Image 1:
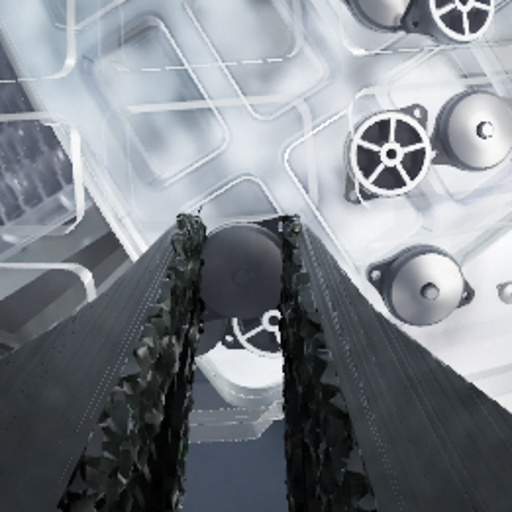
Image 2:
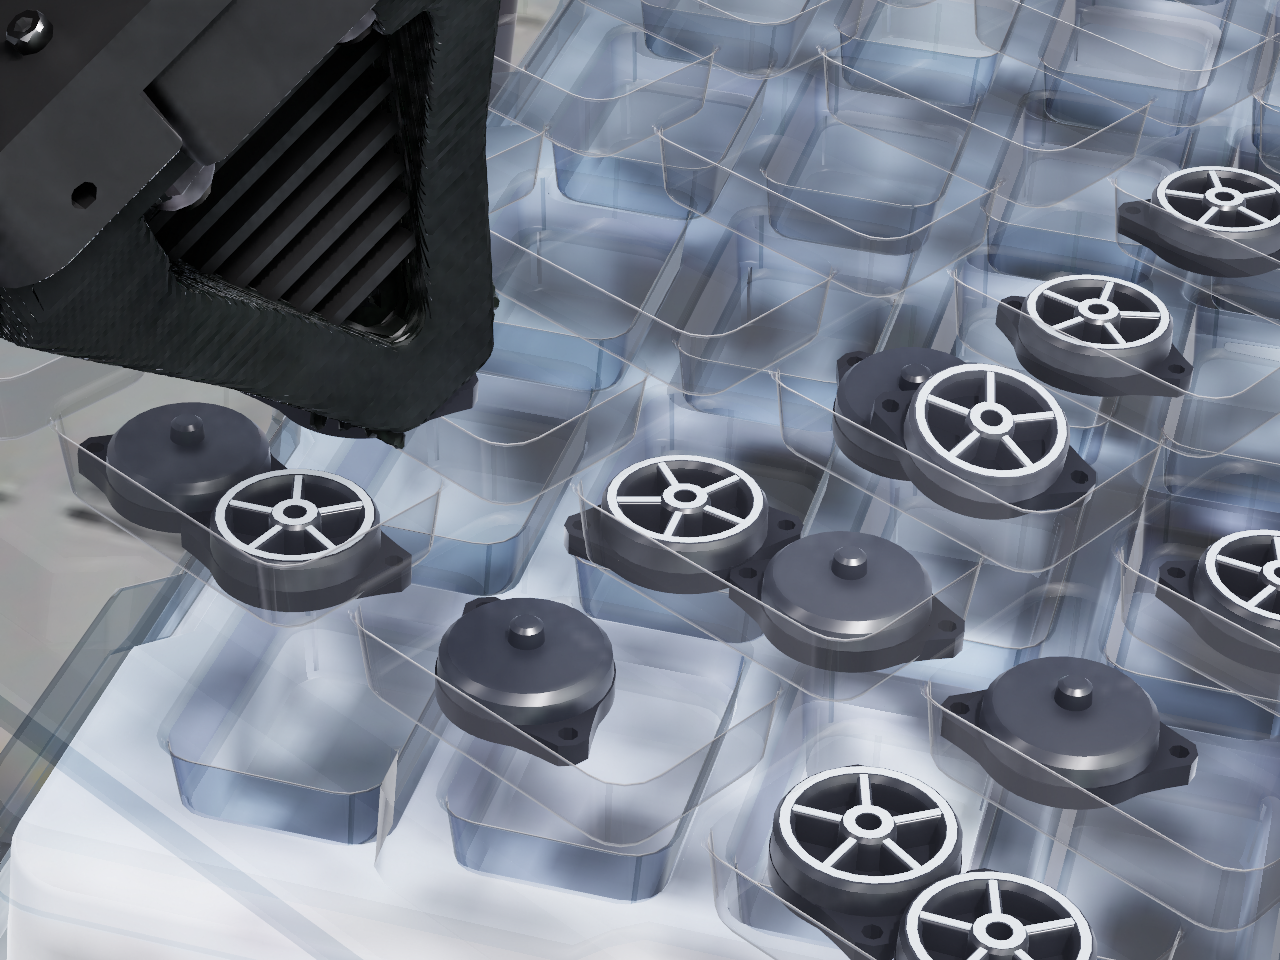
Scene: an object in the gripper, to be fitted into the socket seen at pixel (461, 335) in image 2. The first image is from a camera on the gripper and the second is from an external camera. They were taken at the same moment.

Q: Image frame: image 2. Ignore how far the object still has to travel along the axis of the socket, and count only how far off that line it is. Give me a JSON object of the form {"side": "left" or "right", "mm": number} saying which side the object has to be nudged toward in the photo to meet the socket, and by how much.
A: {"side": "right", "mm": 11.9}

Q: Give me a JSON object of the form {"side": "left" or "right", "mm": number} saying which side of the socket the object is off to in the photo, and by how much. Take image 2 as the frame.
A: {"side": "left", "mm": 11.9}

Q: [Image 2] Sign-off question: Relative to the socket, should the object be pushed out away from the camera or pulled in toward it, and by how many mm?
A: Out away from the camera, 17.2 mm

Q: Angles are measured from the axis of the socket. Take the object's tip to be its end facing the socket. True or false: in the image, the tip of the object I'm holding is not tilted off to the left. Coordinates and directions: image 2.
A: False

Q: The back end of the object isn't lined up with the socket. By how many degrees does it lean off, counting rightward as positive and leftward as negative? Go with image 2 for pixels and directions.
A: +2°
